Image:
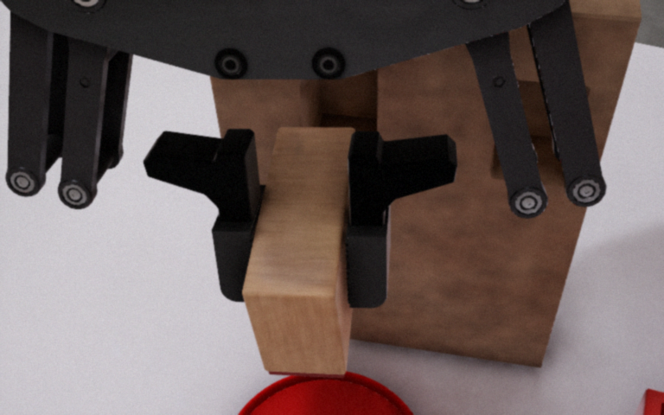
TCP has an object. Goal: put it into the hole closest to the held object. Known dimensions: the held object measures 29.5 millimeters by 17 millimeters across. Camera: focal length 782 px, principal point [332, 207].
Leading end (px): [323, 173]
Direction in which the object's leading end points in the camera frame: [0.10, -0.74, 0.66]
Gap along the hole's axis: 27.3 mm
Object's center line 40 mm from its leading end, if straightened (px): [280, 313]
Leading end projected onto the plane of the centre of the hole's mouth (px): [345, 100]
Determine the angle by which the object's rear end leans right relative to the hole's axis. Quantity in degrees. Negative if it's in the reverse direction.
6
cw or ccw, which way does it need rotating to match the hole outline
cw
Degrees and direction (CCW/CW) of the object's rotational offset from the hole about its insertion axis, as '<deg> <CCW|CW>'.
3 CCW
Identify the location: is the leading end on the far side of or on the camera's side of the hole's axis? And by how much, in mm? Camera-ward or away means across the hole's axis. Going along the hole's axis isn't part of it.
Camera's side, 5.3 mm
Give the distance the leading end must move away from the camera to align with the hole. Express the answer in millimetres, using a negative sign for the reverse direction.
5.3
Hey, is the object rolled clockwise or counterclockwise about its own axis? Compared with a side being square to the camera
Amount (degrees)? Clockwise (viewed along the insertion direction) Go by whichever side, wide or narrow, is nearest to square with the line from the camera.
Counterclockwise, 12°
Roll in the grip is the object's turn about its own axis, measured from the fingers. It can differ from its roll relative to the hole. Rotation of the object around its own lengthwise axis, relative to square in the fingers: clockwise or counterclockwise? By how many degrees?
Counterclockwise, 1°
